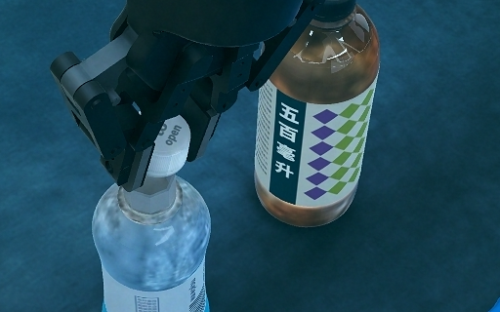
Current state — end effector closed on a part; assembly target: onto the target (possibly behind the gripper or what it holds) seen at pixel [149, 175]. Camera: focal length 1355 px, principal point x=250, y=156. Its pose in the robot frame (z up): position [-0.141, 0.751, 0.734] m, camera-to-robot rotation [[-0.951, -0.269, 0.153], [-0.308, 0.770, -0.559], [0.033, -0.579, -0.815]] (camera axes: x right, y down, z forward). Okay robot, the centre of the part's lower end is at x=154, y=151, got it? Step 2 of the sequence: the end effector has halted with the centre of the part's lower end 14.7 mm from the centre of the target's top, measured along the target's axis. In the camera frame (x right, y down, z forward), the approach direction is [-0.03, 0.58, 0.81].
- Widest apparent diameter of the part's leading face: 65 px
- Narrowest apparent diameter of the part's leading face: 51 px
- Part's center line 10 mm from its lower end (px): x=158, y=138
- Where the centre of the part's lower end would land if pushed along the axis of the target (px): x=155, y=168
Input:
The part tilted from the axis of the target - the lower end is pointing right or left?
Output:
Left
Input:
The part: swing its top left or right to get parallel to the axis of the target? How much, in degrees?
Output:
12 degrees left
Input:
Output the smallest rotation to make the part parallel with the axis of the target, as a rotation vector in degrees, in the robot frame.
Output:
[-6, 10, 0]
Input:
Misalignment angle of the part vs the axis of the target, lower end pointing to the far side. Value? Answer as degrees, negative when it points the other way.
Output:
-1
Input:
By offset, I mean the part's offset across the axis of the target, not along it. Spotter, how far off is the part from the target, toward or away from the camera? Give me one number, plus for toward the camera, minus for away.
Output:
-4 mm
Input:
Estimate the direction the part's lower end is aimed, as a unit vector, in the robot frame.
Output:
[0.18, 0.10, -0.98]
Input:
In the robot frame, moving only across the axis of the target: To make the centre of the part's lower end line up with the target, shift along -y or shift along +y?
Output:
+y
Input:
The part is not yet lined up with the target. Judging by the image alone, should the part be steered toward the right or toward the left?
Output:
Toward the left
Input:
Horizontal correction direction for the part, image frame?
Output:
left
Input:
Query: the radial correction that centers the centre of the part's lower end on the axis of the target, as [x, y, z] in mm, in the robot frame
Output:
[1.5, 4.5, 0.0]
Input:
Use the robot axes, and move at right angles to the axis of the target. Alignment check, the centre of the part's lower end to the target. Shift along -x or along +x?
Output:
+x
